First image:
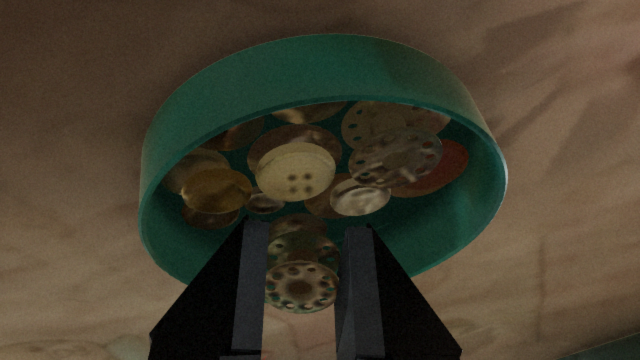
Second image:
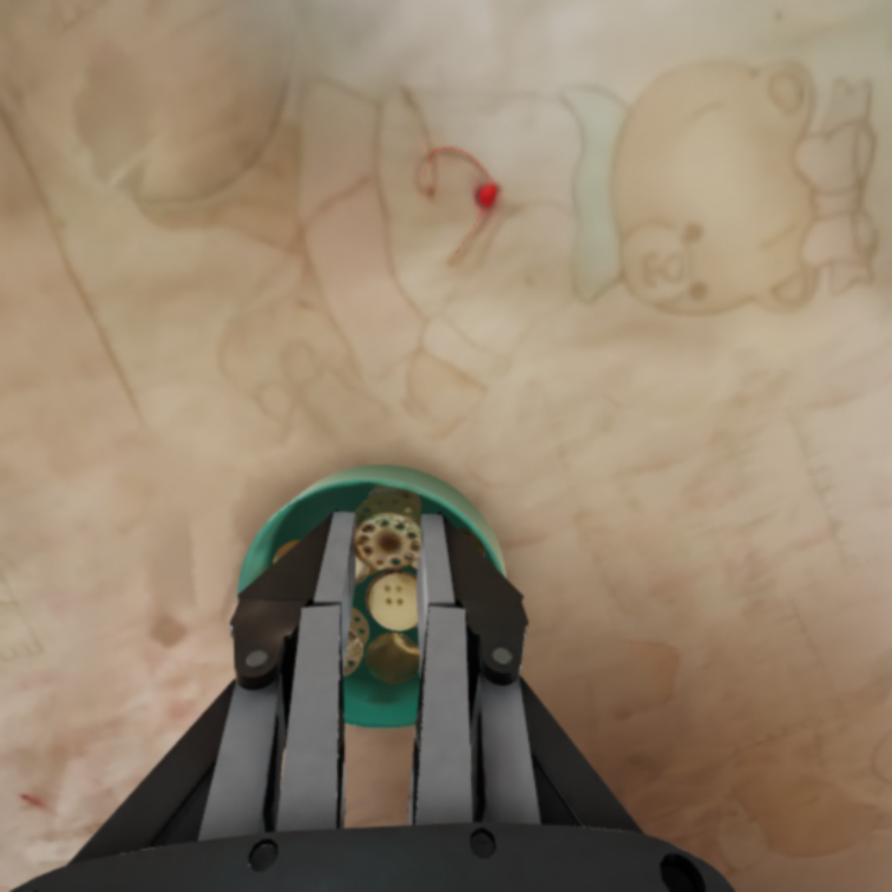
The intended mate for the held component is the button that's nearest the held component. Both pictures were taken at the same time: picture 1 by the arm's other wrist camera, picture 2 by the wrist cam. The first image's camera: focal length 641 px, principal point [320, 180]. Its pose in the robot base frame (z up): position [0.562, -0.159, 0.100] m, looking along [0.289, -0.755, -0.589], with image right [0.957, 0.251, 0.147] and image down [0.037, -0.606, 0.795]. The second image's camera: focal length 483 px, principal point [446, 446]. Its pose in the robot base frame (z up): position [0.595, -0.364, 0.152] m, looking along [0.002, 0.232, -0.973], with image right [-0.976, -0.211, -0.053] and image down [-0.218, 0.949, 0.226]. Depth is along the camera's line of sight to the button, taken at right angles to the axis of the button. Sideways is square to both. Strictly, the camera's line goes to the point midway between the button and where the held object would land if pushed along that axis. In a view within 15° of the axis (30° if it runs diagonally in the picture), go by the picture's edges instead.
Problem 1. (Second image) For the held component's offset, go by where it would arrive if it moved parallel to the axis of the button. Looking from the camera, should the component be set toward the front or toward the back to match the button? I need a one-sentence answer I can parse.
It should be set toward the front.
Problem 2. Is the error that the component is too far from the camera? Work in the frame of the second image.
Yes
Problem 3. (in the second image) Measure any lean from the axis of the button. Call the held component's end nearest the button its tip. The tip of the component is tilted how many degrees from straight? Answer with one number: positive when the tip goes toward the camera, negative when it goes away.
+9.1°
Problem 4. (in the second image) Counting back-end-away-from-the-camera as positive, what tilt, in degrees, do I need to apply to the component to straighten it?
-9.1 degrees
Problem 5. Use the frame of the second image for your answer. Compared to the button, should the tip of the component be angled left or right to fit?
Right.
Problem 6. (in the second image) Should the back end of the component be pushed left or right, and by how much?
Left, 12.5°
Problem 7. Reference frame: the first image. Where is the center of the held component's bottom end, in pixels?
[302, 257]
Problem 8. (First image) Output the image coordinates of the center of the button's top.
[296, 236]
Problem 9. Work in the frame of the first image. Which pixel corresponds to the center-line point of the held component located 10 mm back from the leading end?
[302, 285]
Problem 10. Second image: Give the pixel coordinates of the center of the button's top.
[393, 507]
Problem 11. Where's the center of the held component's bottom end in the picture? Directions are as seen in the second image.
[387, 521]
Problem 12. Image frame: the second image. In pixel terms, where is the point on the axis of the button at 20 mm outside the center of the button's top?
[382, 532]
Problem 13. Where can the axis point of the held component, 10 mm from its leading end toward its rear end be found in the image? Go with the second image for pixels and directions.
[386, 542]
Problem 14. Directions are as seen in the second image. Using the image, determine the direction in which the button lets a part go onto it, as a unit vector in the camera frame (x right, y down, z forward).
[0.05, -0.23, 0.97]
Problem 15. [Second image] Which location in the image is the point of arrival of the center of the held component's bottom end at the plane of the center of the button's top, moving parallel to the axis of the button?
[391, 512]
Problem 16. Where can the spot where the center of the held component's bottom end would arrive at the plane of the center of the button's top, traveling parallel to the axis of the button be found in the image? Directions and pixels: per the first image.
[298, 232]
